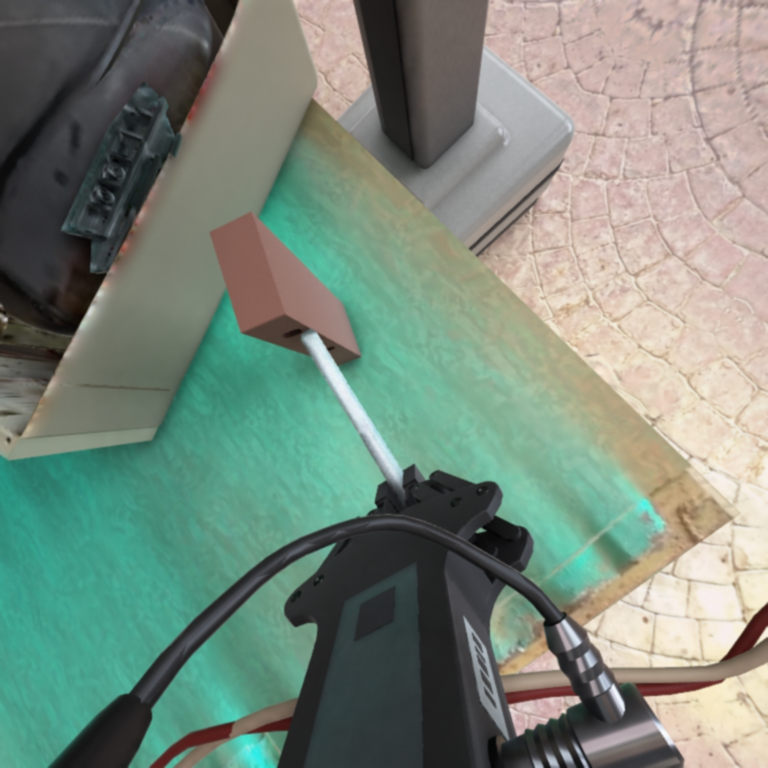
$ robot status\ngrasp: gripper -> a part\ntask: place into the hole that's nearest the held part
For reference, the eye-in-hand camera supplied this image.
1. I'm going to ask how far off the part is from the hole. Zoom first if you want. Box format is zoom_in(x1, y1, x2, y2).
zoom_in(250, 300, 350, 400)
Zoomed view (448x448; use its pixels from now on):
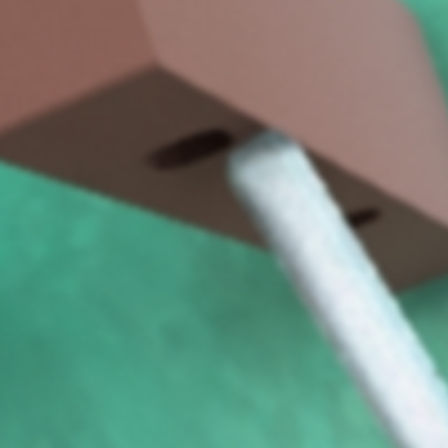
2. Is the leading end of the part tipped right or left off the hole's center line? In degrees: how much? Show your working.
Leading end at (256, 148)
30 mm back along its center line: (373, 340)
If it were straight, that would be at (327, 362)
The difference has a component of 50.3 px right
At about 7.87 px/mm, that's 50.3 / 7.87 = 6.4 mm
Its back end leans asin(6.4 / 30) = 12° that way, so its leading end points left
Final answer: 12° left
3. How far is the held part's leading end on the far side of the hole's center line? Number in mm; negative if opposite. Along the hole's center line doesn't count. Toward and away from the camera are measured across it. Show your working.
Leading end at (256, 148), hole at (189, 150)
Gap along the axis ≈ 1.5 mm
Pushed straight in, it lands at (252, 138)
Its miss has a component of 5.2 px away from the camera
Scale that way ≈ 2.69 px/mm
Offset = 5.2 / 2.69 = 1.9 mm
Final answer: 1.9
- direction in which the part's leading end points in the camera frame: [-0.53, -0.84, 0.10]
